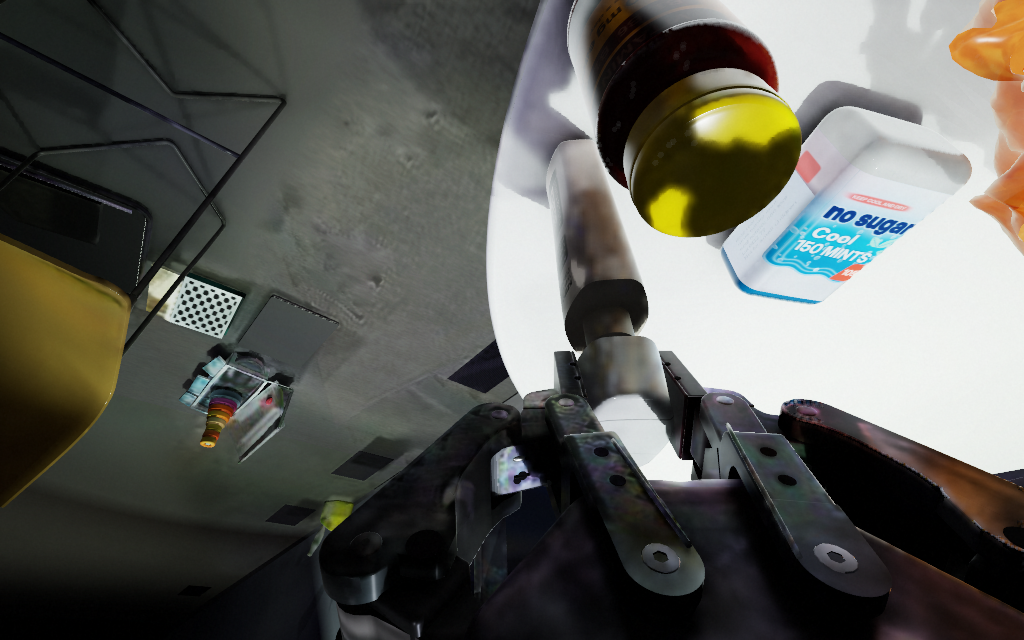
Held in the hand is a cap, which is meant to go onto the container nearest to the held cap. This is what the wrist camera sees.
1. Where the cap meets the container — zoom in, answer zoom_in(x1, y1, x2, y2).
zoom_in(530, 290, 700, 460)
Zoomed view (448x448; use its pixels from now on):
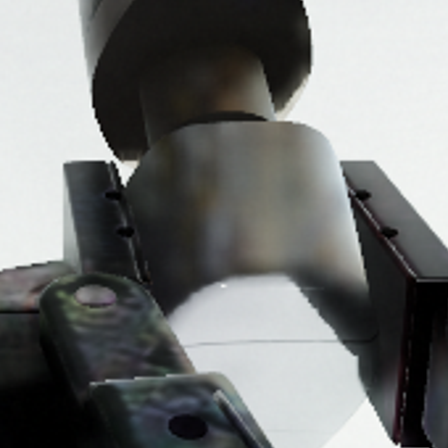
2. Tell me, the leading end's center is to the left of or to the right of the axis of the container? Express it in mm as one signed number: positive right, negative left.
-1.6
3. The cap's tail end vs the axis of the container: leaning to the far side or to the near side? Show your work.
If it were straight, the cap would be seen about 59° from end-on
It's seen about 54° from end-on
Its tail end leans 59 - 54 = 5° to the near side, so its leading end points to the far side
Answer: near side
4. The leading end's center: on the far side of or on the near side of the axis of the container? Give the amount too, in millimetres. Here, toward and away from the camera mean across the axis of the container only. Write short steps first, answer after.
Leading end at (224, 234), container at (217, 151)
Gap along the axis ≈ 12.0 mm
Pushed straight on, it lands at (208, 161)
Its miss has a component of 8.2 px to the far side
Scale that way ≈ 4.04 px/mm
Offset = 8.2 / 4.04 = 2.0 mm
Answer: 2.0 mm to the far side
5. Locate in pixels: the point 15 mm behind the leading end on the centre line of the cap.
(243, 331)
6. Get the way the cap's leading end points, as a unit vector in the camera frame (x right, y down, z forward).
[0.00, -0.71, 0.70]
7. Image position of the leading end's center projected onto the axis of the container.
(234, 225)
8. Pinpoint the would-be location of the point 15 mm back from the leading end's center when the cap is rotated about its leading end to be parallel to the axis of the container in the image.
(245, 336)
